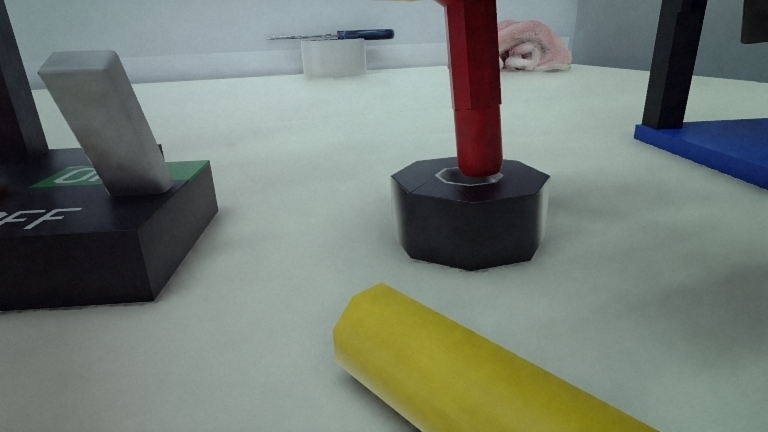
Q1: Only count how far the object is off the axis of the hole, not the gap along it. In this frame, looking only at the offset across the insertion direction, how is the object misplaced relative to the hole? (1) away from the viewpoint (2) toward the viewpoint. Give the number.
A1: 2

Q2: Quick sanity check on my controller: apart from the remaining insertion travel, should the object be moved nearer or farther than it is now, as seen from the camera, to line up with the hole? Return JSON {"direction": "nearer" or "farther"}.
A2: {"direction": "farther"}

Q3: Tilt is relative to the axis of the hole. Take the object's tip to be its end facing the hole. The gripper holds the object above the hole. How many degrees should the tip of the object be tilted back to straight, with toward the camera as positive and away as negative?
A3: -5°

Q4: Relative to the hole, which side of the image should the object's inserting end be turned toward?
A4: Left

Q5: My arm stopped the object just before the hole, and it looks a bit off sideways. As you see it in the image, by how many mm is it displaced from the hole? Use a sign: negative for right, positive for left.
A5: -4 mm

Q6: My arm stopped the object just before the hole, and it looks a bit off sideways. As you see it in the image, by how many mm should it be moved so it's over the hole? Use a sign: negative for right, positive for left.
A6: +4 mm

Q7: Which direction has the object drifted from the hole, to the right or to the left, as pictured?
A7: It has drifted to the right.
